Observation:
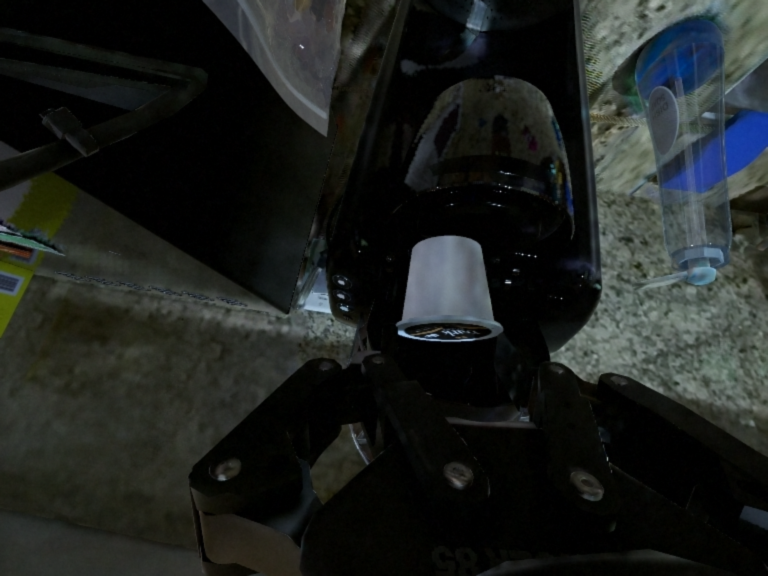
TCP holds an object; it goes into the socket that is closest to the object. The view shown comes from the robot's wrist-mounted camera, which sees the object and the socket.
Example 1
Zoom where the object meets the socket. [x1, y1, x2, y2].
[350, 150, 620, 420]
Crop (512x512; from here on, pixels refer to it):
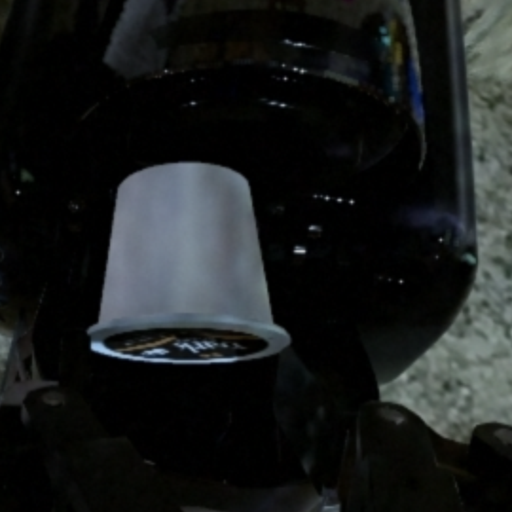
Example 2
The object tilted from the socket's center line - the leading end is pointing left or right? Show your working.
Leading end at [182, 192]
30 mm back along its center line: [183, 296]
If it were straight, that would be at [169, 296]
The difference has a component of 14.4 px right
At about 3.84 px/mm, that's 14.4 / 3.84 = 3.8 mm
Its tail end leans asin(3.8 / 30) = 7° that way, so its leading end points left
So: Left
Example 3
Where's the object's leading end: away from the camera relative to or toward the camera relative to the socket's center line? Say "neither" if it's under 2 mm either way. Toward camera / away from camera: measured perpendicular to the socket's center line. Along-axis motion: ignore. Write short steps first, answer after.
Leading end at [182, 192], socket at [237, 161]
Gap along the axis ≈ 12.6 mm
Pushed straight in, it lands at [187, 152]
Its miss has a component of 6.1 px toward the camera
Scale that way ≈ 1.63 px/mm
Offset = 6.1 / 1.63 = 3.7 mm
So: Toward
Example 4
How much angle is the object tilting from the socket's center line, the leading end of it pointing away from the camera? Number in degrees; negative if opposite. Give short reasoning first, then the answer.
If it were straight, the object would be seen about 66° from end-on
It's seen about 65° from end-on
Its tail end leans 66 - 65 = 1° toward the camera, so its leading end points away from the camera
So: 1
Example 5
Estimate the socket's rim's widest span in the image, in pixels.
170
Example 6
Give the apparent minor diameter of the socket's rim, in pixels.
76
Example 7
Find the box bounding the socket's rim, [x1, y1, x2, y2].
[155, 119, 325, 195]
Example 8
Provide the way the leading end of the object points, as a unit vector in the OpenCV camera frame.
[0.05, -0.95, 0.32]
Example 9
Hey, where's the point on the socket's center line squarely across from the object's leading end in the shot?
[233, 202]
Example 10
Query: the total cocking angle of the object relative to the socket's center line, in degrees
7
